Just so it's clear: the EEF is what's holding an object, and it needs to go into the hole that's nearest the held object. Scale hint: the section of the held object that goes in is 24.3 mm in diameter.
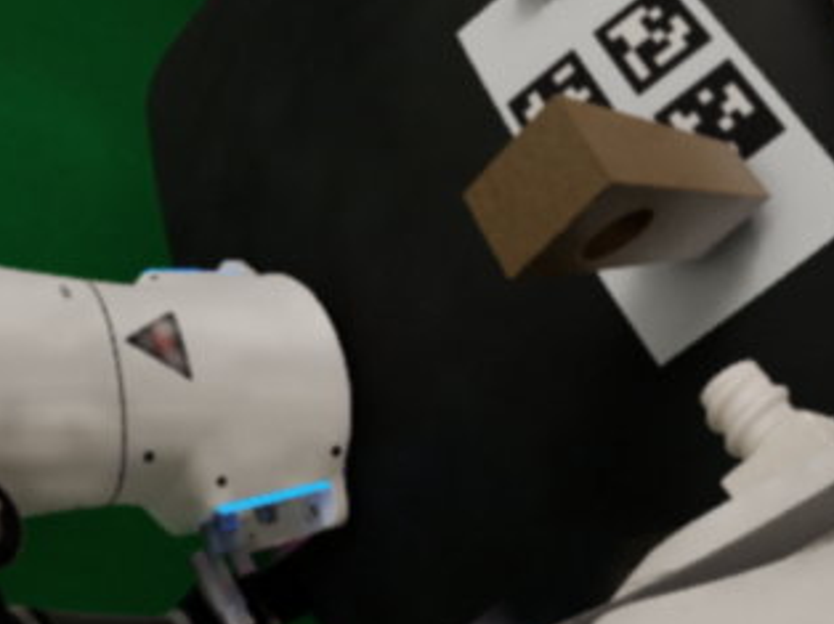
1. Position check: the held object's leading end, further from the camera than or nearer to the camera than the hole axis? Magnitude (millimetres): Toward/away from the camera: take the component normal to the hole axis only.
Can't tell exactly from this view: probably between 6.0 mm nearer and 6.0 mm further. I'd look again from closer, or from another side.
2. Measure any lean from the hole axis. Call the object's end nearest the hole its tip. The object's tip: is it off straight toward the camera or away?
Away, by 20°.
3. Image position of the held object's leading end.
(728, 382)
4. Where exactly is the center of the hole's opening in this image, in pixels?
(617, 235)
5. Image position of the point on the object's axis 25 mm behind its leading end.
(779, 447)
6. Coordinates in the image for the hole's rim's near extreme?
(609, 223)
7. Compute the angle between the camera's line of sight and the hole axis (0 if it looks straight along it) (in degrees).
72°
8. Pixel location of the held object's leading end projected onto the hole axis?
(722, 386)
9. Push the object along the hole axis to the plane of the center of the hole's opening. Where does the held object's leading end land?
(623, 232)
